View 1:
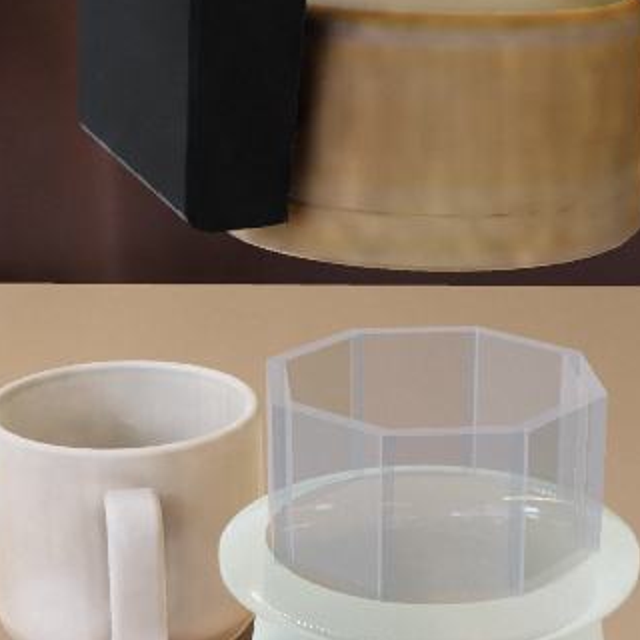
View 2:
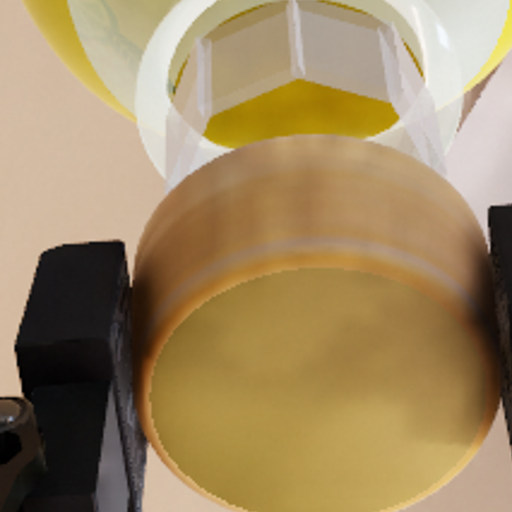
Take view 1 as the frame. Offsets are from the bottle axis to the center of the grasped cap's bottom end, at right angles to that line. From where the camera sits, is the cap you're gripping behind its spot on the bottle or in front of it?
Behind

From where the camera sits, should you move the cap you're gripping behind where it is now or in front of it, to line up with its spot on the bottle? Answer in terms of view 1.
In front

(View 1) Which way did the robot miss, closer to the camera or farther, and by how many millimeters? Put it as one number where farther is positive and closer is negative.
+1.7 mm

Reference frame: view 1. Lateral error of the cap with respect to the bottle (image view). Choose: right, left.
Left

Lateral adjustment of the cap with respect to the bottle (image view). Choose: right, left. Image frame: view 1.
Right
